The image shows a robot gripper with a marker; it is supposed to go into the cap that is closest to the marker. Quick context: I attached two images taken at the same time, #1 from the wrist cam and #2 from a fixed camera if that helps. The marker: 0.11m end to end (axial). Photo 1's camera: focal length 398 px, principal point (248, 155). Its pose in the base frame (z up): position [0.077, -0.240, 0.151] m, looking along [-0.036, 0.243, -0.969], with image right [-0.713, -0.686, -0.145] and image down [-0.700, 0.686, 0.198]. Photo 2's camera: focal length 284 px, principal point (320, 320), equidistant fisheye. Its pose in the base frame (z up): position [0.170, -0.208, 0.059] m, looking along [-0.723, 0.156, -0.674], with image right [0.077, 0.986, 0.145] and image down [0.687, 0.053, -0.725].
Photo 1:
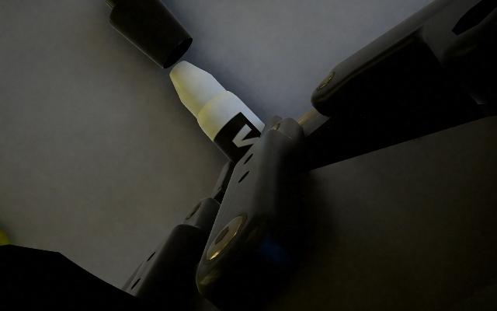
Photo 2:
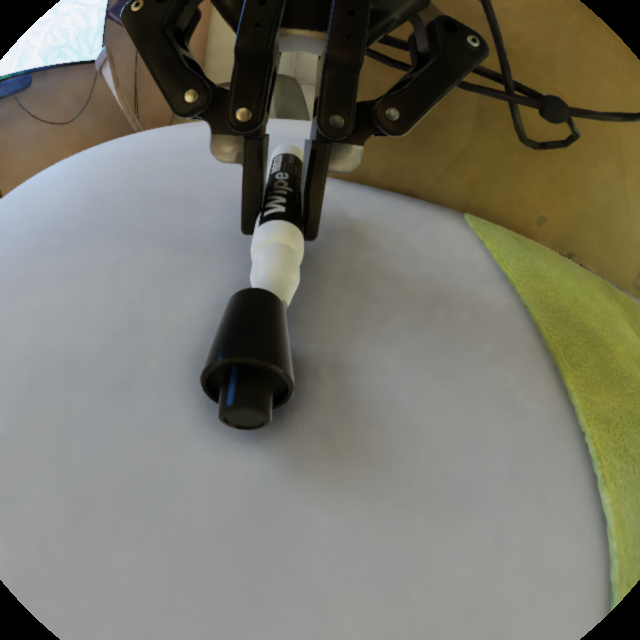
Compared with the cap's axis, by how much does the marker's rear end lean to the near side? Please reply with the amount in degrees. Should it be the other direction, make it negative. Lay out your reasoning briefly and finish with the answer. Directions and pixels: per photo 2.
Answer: Leading end at (272, 306)
50 mm back along its center line: (281, 209)
If it were straight, that would be at (279, 228)
The difference has a component of 19.8 px to the near side
At about 2.27 px/mm, that's 19.8 / 2.27 = 8.7 mm
Its rear end leans asin(8.7 / 50) = 10° that way, so its leading end points to the far side
Final answer: 10
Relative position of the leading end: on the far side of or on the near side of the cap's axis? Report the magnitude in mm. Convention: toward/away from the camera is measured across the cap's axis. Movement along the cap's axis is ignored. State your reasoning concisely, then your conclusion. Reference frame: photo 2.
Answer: Photo 2: leading end at (272, 306), cap at (255, 311)
Photo 1: leading end at (178, 69), cap at (177, 52)
Let g be the gap along the axis, d the offset away from photo 2's camera, and s the offset to the right in photo 2
s ≈ 4.3 mm
In photo 2 it looks 2.1 mm out along the axis: 0.66 g - 0.75 d + 0.03 s = 2.1
In photo 1 it looks 4.1 mm out along the axis: 0.97 g + 0.24 d + 0.06 s = 4.1
Solving: g = 3.8 mm, d = 0.7 mm
Final answer: Far side, 0.7 mm
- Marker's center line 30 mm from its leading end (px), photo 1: (234, 128)
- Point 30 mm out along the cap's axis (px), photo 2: (264, 253)
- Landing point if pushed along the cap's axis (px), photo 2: (271, 315)
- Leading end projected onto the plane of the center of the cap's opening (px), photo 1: (170, 61)
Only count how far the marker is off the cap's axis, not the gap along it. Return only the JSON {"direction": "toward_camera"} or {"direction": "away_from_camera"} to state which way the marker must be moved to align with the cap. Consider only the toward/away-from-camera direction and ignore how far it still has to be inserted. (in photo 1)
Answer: {"direction": "toward_camera"}
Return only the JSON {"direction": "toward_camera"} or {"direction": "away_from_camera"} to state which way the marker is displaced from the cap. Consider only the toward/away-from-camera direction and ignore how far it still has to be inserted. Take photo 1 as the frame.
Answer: {"direction": "away_from_camera"}
